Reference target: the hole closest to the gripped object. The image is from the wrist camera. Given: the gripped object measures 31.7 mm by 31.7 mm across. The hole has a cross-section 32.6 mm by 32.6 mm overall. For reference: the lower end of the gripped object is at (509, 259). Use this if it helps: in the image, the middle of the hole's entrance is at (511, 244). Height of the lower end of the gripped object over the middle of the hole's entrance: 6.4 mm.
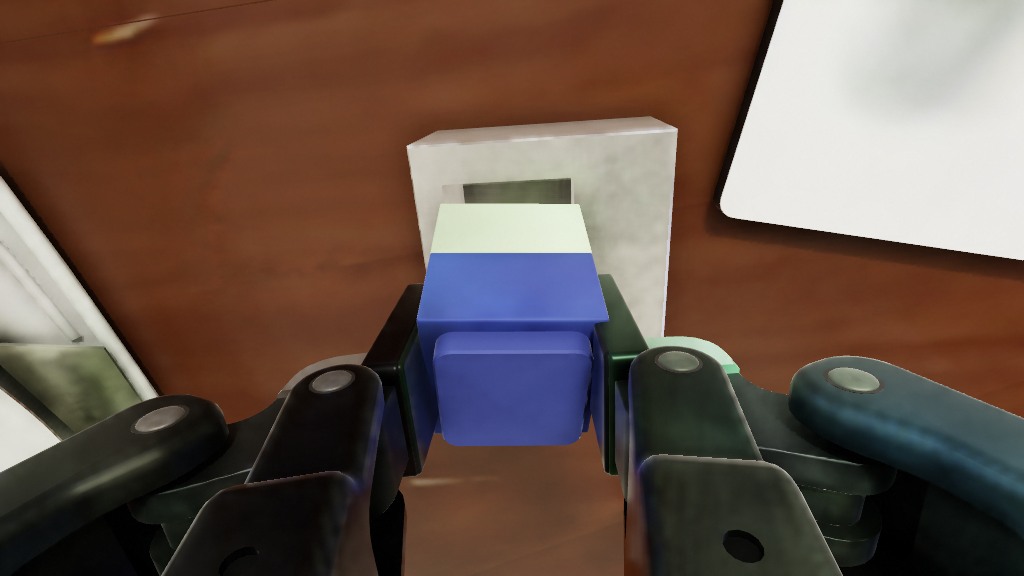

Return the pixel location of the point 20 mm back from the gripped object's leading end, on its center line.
(510, 313)
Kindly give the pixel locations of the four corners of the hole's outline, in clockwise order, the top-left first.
(441, 185), (573, 177), (575, 299), (457, 302)
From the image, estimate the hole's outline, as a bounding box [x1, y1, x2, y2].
[441, 177, 575, 302]
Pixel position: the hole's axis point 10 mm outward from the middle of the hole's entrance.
(508, 258)
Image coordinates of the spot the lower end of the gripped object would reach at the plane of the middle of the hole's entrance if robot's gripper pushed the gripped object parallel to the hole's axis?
(511, 251)
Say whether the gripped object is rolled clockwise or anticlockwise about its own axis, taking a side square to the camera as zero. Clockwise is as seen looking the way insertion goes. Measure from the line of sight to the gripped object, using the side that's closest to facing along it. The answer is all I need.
Clockwise
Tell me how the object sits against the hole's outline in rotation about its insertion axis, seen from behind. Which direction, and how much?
Clockwise, 5 degrees
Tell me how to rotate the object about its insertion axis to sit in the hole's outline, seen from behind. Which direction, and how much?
Counterclockwise, 5 degrees
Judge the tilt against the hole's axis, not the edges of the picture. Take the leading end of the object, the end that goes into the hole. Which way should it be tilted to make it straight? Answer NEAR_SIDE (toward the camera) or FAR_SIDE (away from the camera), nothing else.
FAR_SIDE
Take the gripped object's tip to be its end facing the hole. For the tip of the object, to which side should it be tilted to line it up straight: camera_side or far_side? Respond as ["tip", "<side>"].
["tip", "far_side"]
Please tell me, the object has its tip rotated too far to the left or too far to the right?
Too far to the left.
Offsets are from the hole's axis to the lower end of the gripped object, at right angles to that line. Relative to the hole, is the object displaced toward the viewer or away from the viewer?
Away from the viewer
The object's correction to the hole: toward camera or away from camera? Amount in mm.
Toward camera, 1.8 mm.
